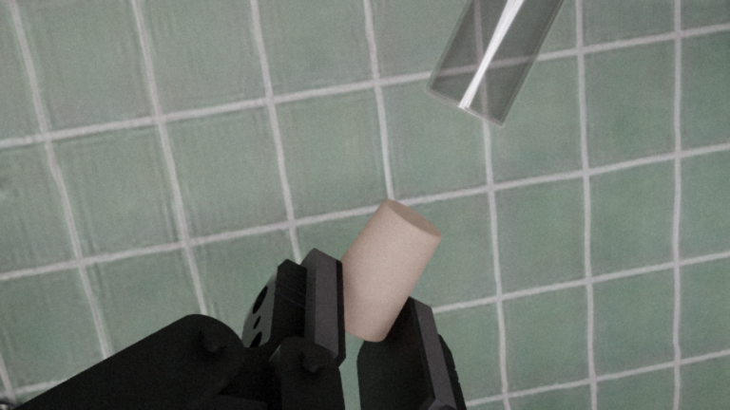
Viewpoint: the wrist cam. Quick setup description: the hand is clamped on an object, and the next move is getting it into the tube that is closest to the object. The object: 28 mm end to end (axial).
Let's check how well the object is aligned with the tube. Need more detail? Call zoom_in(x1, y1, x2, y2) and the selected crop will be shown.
zoom_in(270, 90, 590, 410)
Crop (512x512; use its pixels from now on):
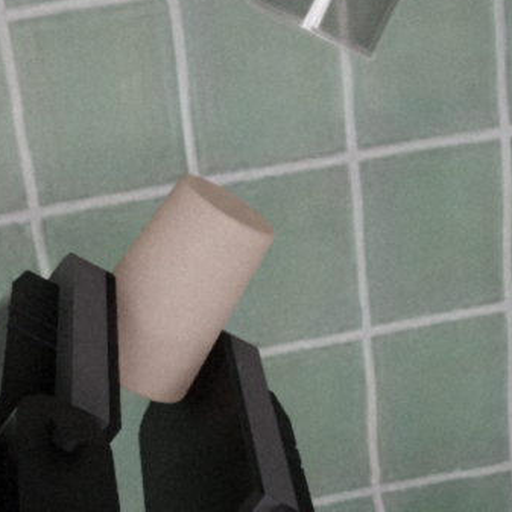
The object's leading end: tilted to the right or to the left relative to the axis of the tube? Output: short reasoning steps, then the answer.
Leading end at (229, 203)
20 mm back along its center line: (154, 319)
If it were straight, that would be at (169, 328)
The difference has a component of 17.2 px to the left
At about 7.06 px/mm, that's 17.2 / 7.06 = 2.4 mm
Its rear end leans asin(2.4 / 20) = 7° that way, so its leading end points to the right
Answer: right
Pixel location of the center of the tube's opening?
(307, 32)
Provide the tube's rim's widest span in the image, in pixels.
125 px
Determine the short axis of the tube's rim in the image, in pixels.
5 px
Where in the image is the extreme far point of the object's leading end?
(234, 193)
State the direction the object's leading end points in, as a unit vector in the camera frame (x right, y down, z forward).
[0.52, -0.83, -0.21]
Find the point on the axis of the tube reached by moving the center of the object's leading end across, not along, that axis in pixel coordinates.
(228, 196)
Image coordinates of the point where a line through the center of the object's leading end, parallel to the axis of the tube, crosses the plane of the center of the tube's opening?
(311, 35)
